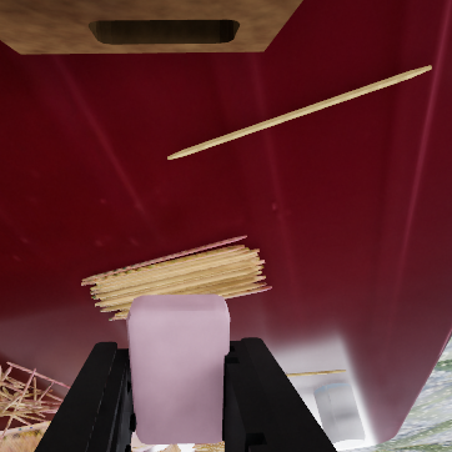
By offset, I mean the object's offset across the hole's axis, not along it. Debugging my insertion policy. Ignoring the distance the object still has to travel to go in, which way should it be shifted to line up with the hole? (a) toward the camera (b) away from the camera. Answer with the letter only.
a
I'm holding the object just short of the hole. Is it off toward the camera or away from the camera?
It's off away from the camera.
